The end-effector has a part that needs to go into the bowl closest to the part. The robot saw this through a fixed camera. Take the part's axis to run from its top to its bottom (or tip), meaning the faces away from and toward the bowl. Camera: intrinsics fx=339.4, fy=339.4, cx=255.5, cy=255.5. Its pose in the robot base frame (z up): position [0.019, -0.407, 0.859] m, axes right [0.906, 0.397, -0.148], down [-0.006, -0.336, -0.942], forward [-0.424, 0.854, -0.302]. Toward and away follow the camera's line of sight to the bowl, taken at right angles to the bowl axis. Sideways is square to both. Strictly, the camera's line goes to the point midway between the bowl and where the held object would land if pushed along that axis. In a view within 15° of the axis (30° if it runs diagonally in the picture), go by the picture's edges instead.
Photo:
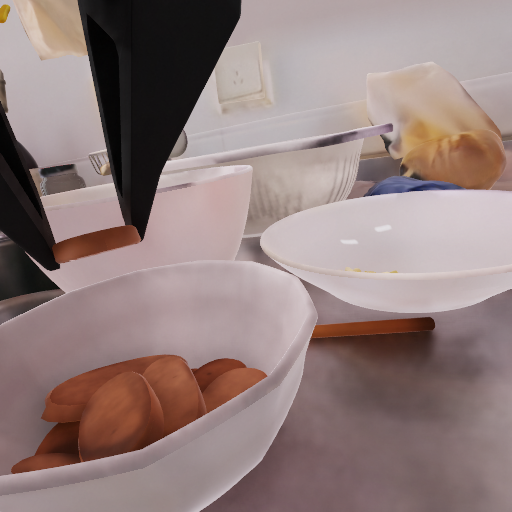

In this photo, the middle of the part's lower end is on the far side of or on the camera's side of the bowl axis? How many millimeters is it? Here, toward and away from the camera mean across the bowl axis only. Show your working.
Bottom at (99, 253), bowl at (138, 319)
Gap along the axis ≈ 24.0 mm
Pushed straight in, it lands at (119, 320)
Its miss has a component of 4.7 px away from the camera
Scale that way ≈ 1.18 px/mm
Offset = 4.7 / 1.18 = 4.0 mm
Final answer: 4.0 mm to the far side
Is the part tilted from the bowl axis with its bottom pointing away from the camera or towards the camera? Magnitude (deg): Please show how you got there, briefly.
If it were straight, the part would be seen about 78° from end-on
It's seen about 90° from end-on
Its top leans 90 - 78 = 12° away from the camera, so its bottom points towards the camera
Final answer: 12° towards
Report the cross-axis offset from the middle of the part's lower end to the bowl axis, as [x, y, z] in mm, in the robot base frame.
[6.7, 1.8, 0.0]
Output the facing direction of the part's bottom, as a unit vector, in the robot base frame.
[0.17, -0.12, -0.98]
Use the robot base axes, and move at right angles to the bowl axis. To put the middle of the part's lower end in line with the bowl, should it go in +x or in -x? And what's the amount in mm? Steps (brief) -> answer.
Move right ≈ 5.7 mm, along [0.64, 0.77, 0.00]
Move away from the camera ≈ -4.0 mm, along [-0.77, 0.64, 0.00]
x: 5.7 × 0.64 + -4.0 × -0.77 = 6.7 mm
Final answer: 6.7 mm +x
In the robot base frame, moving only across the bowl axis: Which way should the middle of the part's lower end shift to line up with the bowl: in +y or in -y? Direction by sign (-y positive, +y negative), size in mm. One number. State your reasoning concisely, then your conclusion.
Move right ≈ 5.7 mm, along [0.64, 0.77, 0.00]
Move away from the camera ≈ -4.0 mm, along [-0.77, 0.64, 0.00]
y: 5.7 × 0.77 + -4.0 × 0.64 = 1.8 mm
Final answer: -1.8
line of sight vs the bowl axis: 67°
